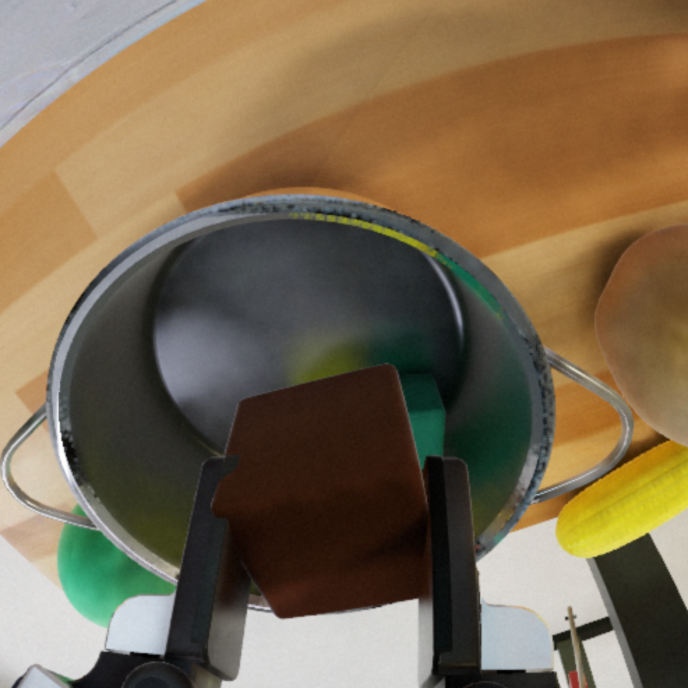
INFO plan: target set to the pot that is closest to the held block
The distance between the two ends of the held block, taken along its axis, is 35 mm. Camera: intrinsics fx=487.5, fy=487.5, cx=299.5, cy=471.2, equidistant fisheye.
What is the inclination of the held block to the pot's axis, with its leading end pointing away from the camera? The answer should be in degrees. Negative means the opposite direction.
0.5
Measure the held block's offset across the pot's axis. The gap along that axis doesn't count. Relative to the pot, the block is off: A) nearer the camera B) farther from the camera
A
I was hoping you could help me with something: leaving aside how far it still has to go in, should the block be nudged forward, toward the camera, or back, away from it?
back
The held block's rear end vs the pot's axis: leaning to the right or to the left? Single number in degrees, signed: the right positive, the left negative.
0.0
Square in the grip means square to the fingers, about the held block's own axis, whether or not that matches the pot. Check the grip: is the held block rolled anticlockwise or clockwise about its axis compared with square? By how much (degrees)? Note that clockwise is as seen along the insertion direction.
12.6° anticlockwise
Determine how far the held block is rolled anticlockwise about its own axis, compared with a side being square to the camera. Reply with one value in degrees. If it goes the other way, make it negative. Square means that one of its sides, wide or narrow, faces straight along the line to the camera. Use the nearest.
14.1
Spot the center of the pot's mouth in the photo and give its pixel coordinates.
x=296, y=472
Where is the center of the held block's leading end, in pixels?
x=334, y=441
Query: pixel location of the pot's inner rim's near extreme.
x=296, y=213
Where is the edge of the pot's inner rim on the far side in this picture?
x=296, y=610
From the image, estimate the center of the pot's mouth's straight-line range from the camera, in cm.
11.9 cm
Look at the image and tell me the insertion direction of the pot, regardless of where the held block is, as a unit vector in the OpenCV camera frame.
[0.04, -0.65, 0.76]
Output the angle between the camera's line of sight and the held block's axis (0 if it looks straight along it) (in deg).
36.7
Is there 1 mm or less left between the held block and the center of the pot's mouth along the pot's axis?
Yes
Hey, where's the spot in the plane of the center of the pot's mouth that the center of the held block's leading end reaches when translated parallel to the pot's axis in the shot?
x=334, y=439
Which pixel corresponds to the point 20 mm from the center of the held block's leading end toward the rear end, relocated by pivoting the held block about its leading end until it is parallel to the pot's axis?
x=335, y=502
